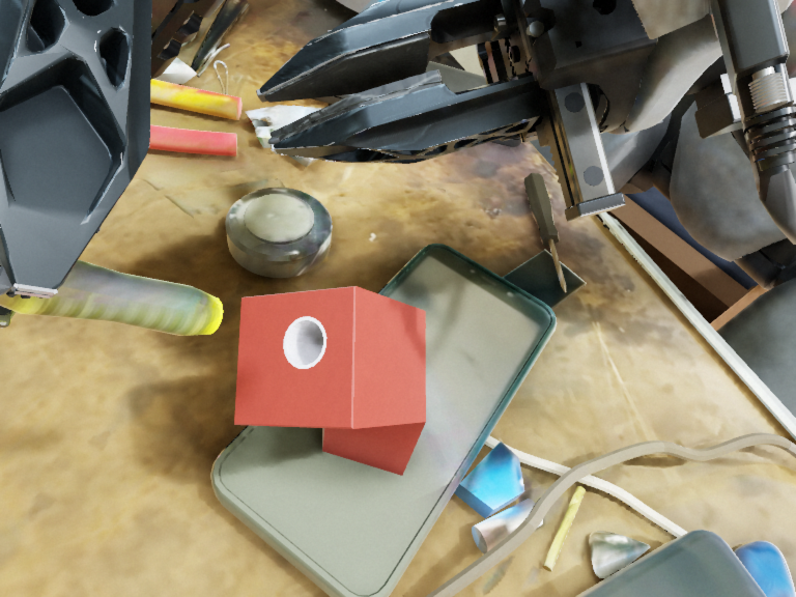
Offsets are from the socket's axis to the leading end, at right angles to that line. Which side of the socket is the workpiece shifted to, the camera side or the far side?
The far side, 1.9 mm.
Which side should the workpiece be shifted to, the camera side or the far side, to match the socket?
The camera side, 1.9 mm.
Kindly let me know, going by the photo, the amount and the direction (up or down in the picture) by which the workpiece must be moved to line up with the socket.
Down, 2.6 mm
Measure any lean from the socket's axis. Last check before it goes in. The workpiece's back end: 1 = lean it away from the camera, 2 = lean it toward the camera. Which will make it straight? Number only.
2
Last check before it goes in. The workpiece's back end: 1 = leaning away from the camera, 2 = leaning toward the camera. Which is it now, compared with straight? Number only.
1
